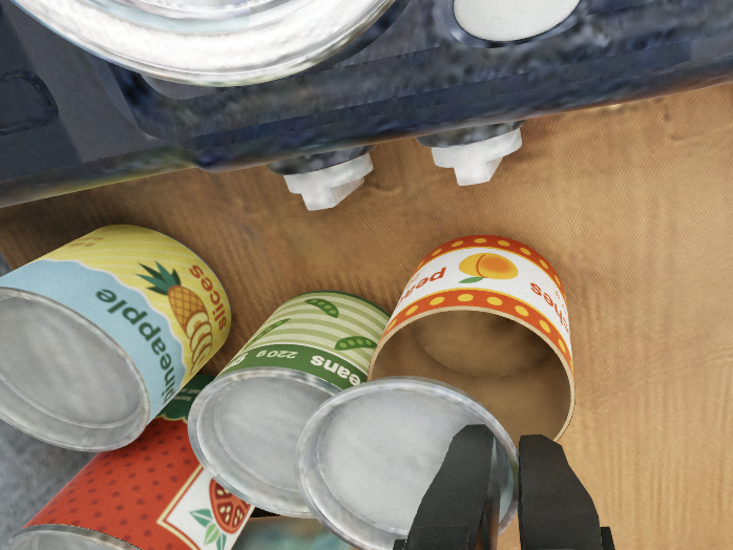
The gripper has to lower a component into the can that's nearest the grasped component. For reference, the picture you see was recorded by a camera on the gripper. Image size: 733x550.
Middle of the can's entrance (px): (469, 396)
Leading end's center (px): (413, 460)
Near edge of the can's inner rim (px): (491, 312)
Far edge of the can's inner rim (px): (452, 464)
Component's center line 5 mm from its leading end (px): (410, 471)
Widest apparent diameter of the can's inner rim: 201 px
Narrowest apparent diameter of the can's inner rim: 155 px
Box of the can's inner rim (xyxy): [371, 311, 569, 466]
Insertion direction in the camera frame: [0.09, -0.49, 0.87]
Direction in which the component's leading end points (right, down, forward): [0.06, -0.40, 0.92]
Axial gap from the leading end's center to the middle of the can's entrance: 15 mm
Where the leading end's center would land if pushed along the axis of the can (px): (422, 425)

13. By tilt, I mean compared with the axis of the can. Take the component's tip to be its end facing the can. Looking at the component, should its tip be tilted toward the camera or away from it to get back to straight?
toward

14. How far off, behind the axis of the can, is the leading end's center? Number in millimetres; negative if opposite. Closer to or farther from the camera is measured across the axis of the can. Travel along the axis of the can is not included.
17

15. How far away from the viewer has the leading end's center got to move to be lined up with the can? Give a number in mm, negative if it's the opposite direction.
-17
